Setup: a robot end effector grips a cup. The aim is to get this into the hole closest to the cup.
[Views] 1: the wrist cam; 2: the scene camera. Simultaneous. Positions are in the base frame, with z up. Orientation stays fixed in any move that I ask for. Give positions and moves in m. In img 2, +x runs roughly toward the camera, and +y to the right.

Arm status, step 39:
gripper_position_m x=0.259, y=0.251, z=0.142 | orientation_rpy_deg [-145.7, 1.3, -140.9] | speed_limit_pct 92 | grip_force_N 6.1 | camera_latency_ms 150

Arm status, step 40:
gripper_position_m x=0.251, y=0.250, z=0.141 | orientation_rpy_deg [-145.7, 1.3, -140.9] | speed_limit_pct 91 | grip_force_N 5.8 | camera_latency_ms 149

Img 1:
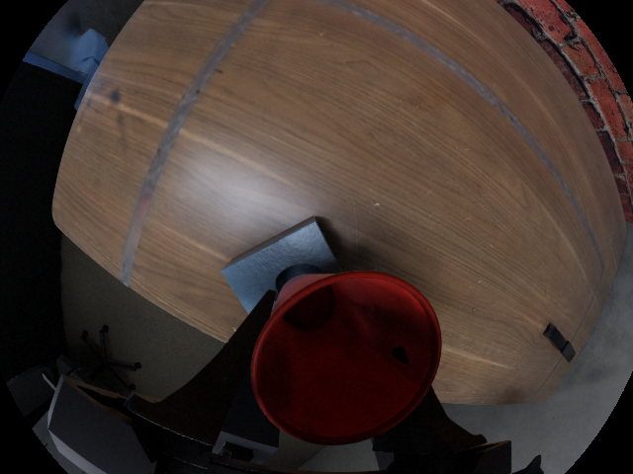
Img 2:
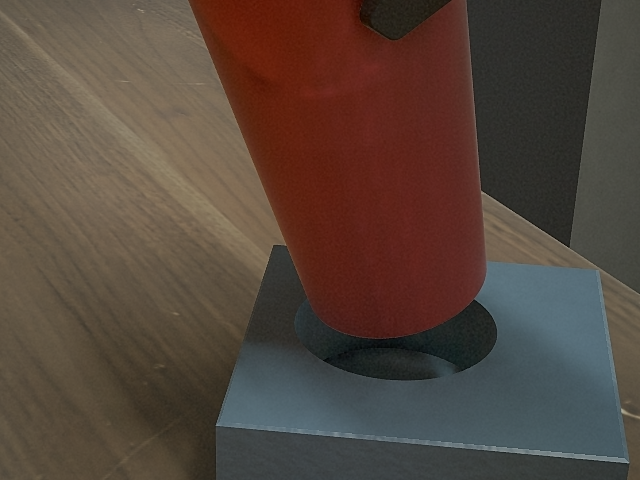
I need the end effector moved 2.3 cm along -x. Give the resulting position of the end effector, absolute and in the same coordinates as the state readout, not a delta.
x=0.228, y=0.250, z=0.141

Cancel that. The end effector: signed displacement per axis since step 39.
x=-0.008, y=-0.001, z=-0.001

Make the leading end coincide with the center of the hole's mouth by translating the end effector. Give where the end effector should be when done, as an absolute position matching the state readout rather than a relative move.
x=0.256, y=0.250, z=0.129
